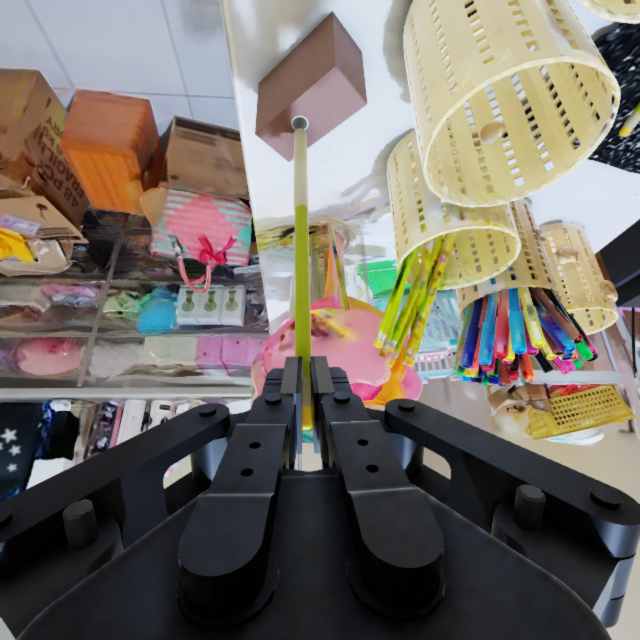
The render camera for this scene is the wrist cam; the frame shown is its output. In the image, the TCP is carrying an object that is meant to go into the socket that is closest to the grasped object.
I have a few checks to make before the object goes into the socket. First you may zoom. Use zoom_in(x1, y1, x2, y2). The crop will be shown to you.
zoom_in(250, 90, 350, 190)
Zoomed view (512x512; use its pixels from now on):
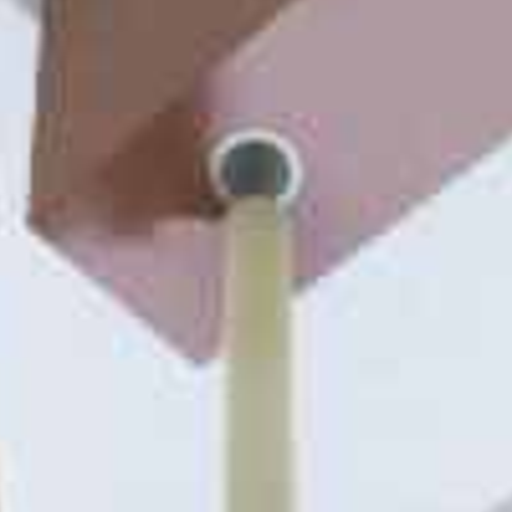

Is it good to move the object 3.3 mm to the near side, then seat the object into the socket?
No. Swing the object's tail end 4° to the far side, pivoting on its leading end. Then make that move, and push it straight in.

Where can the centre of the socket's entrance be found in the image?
[255, 172]

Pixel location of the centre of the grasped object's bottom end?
[257, 216]

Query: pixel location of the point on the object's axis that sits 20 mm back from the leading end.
[258, 330]

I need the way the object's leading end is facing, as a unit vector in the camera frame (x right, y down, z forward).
[-0.03, -0.88, 0.47]

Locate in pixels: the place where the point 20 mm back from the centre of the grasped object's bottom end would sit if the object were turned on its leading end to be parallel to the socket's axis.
[256, 340]

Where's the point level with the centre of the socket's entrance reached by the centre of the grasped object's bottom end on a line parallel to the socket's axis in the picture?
[257, 197]
